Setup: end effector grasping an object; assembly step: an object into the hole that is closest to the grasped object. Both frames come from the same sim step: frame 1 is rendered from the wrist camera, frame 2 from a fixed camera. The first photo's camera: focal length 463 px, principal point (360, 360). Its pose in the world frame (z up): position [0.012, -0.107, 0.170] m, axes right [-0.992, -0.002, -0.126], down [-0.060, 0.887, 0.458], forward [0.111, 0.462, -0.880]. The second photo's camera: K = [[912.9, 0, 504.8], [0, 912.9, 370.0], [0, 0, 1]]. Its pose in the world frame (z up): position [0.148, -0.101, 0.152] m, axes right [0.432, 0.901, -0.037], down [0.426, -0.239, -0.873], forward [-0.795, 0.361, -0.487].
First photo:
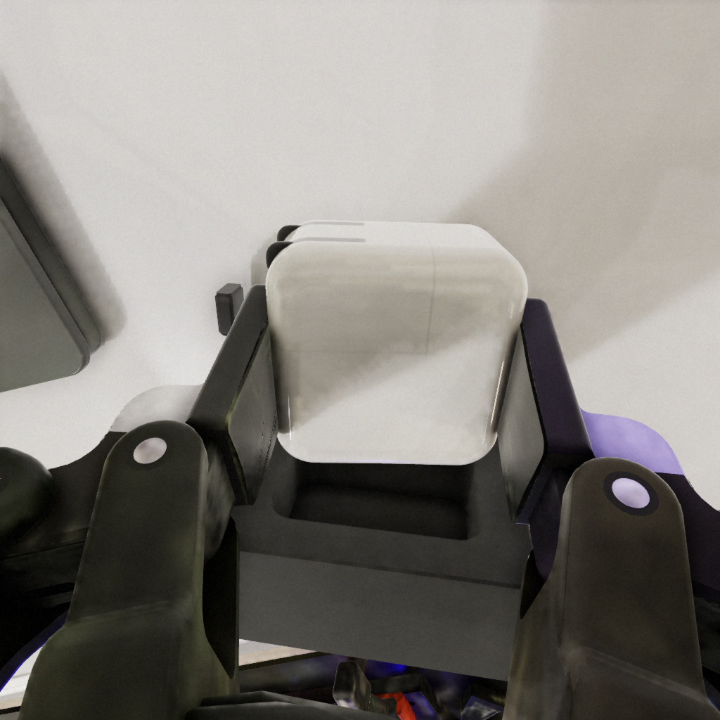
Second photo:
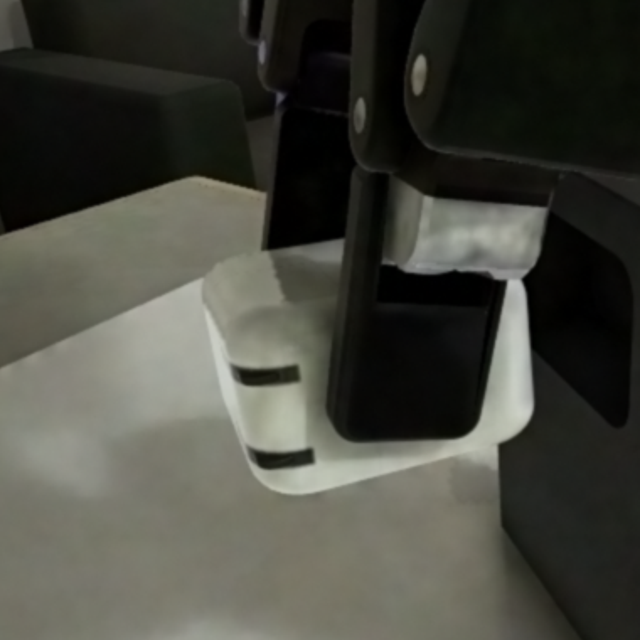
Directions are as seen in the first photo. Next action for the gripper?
Roll the object 8° clockwise, as seen from its back end. Then guide it straight in.
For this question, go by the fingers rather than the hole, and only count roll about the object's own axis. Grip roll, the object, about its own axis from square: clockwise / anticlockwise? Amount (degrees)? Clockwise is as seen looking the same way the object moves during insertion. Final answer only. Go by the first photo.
anticlockwise, 6°
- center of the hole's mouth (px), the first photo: (379, 478)
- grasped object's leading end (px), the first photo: (382, 432)
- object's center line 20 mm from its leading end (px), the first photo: (387, 355)
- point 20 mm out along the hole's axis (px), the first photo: (383, 409)
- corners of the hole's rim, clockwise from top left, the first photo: (299, 430), (473, 448), (486, 543), (263, 515)
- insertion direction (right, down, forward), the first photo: [-0.03, 0.88, 0.47]
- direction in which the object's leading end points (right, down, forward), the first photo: [-0.03, 0.88, 0.48]
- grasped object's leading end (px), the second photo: (490, 318)
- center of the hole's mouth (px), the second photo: (561, 301)
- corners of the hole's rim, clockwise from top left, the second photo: (504, 179), (634, 267), (627, 442), (509, 326)
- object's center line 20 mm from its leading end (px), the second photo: (379, 342)
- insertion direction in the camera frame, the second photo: [0.91, -0.23, 0.34]
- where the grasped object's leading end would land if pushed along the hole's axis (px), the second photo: (561, 302)
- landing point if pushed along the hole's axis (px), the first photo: (379, 478)
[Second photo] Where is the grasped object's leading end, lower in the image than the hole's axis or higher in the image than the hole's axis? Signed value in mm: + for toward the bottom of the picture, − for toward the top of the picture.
0.1
